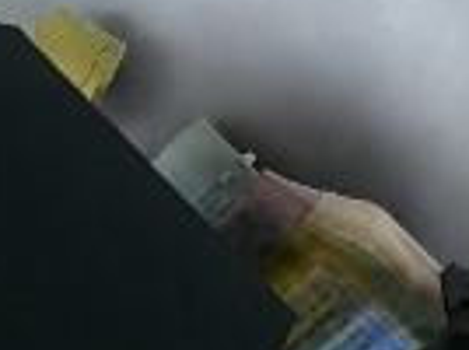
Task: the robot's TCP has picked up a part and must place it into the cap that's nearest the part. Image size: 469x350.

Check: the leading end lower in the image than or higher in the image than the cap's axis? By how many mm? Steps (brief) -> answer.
Leading end at [174, 147], cap at [98, 92]
Gap along the axis ≈ 26.8 mm
Pushed straight in, it lands at [96, 100]
Its miss has a component of 8.4 px toward the bottom of the picture
Scale that way ≈ 3.44 px/mm
Offset = 8.4 / 3.44 = 2.4 mm
=> lower, 2.4 mm
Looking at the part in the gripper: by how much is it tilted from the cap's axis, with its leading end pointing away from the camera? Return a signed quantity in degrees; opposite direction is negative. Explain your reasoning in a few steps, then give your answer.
If it were straight, the part would be seen about 94° from end-on
It's seen about 79° from end-on
Its back end leans 94 - 79 = 15° nearer to the camera, so its leading end points further from the camera
=> +15
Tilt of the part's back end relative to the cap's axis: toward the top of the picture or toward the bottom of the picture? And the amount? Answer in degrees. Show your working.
Leading end at [174, 147]
50 mm back along its center line: [287, 261]
If it were straight, that would be at [303, 225]
The difference has a component of 37.2 px toward the bottom of the picture
At about 3.07 px/mm, that's 37.2 / 3.07 = 12.1 mm
Its back end leans asin(12.1 / 50) = 14° that way, so its leading end points toward the top of the picture
=> down, 14°
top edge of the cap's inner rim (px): [121, 52]
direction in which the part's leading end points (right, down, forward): [-0.70, -0.71, -0.01]
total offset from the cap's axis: 10.7 mm
